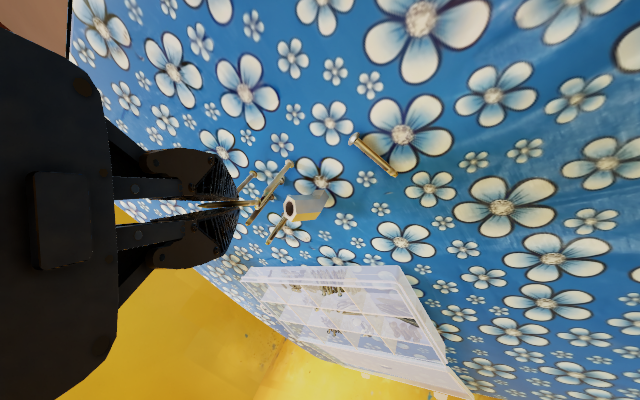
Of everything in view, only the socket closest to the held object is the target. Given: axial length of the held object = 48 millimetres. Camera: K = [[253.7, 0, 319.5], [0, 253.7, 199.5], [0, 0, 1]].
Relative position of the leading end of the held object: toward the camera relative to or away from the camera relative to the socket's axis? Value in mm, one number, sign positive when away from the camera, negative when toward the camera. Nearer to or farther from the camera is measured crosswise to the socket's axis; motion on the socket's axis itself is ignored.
1.6

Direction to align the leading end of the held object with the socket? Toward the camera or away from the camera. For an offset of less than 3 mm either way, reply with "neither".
neither

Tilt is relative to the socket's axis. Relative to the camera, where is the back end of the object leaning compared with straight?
Away from the camera
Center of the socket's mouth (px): [289, 208]
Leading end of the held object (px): [260, 202]
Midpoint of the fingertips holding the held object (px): [233, 203]
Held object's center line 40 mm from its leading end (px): [209, 205]
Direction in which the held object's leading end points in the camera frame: [0.83, -0.05, 0.56]
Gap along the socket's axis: 27.0 mm
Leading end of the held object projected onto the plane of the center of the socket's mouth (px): [288, 200]
